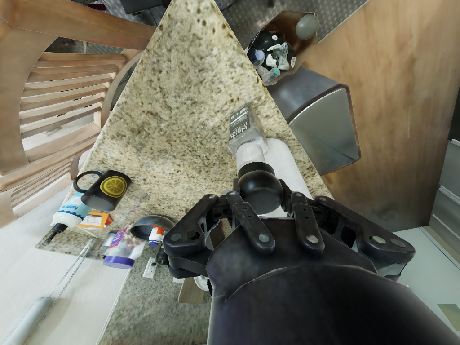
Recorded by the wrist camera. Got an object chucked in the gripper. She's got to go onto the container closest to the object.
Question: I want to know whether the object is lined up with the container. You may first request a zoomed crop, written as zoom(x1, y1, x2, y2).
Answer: zoom(210, 120, 310, 220)
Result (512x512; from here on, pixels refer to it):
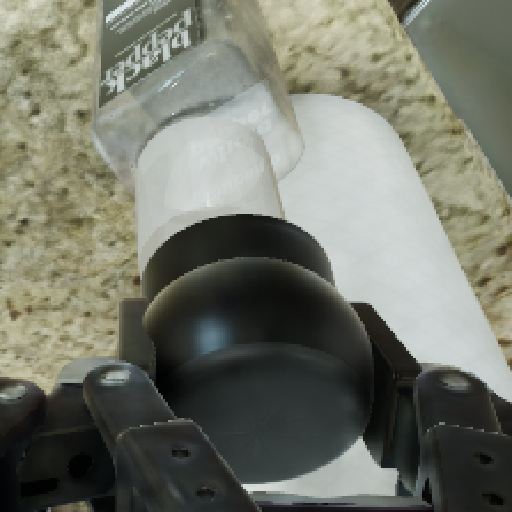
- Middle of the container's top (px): (215, 265)
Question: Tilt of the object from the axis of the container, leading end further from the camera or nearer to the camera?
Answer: Further
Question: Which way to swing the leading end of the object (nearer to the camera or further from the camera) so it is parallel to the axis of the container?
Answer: Nearer
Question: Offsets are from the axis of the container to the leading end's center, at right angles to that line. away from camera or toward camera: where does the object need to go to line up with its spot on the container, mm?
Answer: away from camera, 4.6 mm
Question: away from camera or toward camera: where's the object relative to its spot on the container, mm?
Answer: toward camera, 4.6 mm
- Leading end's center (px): (234, 288)
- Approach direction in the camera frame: [0.02, -0.70, 0.71]
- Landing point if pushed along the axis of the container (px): (228, 250)
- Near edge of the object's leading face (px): (224, 213)
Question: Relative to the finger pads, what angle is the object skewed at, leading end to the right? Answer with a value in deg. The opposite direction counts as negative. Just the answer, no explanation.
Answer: 0
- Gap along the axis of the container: 14.1 mm
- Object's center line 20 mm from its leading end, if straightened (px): (244, 351)
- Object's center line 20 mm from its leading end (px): (243, 347)
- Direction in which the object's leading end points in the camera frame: [0.03, -0.65, 0.75]
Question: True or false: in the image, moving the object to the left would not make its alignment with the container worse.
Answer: True
